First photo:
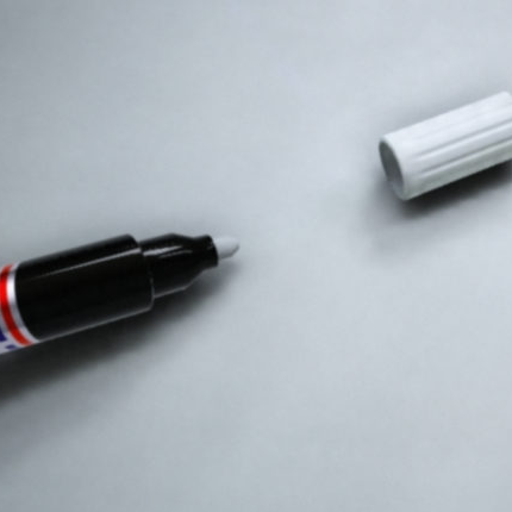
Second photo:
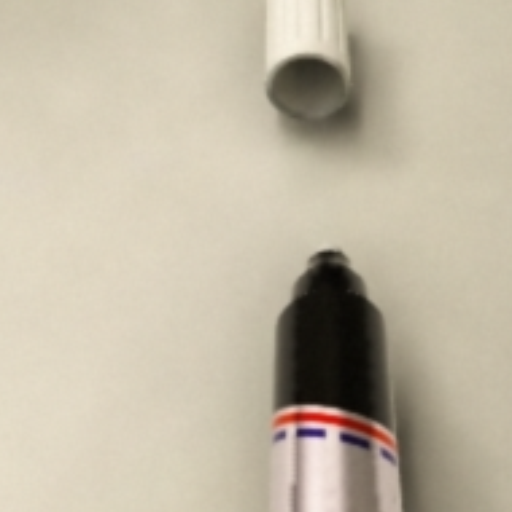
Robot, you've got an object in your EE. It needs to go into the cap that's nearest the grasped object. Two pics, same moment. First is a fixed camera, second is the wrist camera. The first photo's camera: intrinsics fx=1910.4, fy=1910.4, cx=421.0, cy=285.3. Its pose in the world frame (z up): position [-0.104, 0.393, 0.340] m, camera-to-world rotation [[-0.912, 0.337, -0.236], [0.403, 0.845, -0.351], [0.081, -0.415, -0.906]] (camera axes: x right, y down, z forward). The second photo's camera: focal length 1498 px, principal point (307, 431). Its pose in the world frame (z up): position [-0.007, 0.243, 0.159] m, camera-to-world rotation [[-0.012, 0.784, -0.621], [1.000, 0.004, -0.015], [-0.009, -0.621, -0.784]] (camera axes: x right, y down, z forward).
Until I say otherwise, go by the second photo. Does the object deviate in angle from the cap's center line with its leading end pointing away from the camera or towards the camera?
away
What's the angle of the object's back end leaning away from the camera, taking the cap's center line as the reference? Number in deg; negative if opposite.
-11
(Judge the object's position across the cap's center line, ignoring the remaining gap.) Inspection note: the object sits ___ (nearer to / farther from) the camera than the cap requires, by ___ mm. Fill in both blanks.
Farther from, 1.9 mm
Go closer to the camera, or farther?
Closer.
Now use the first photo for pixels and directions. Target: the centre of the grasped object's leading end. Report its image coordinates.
(239, 243)
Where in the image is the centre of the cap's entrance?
(392, 168)
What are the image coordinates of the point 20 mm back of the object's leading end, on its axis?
(143, 270)
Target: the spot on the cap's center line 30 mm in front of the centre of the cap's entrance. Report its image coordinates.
(251, 222)
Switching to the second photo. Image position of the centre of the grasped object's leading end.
(328, 246)
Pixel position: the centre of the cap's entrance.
(308, 88)
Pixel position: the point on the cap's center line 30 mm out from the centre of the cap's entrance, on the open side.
(311, 220)
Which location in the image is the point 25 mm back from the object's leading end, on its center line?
(331, 351)
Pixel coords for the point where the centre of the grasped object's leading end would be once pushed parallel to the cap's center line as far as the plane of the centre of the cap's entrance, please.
(323, 96)
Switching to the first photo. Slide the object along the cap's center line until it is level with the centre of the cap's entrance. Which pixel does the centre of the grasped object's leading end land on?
(396, 182)
